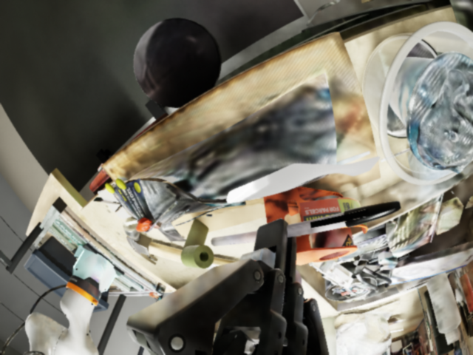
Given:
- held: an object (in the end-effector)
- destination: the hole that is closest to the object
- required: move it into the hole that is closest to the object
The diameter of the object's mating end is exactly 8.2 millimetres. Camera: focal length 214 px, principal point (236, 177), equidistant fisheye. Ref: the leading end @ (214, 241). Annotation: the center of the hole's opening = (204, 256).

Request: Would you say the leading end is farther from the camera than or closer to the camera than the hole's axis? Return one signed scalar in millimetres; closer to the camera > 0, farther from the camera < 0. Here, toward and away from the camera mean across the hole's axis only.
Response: -4.5
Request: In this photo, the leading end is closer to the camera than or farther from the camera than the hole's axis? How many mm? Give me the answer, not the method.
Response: farther, 4.5 mm
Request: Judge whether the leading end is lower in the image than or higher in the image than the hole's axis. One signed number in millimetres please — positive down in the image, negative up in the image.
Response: -13.4
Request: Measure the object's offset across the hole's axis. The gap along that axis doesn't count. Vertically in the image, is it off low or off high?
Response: High
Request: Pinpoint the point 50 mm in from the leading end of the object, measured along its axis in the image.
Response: (254, 236)
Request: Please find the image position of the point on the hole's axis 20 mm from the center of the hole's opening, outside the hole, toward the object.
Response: (216, 256)
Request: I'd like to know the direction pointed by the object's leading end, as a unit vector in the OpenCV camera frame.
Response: [-0.67, 0.30, 0.68]
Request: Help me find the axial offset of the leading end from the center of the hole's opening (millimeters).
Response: 12.0 mm
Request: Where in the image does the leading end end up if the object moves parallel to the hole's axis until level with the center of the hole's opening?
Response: (207, 242)
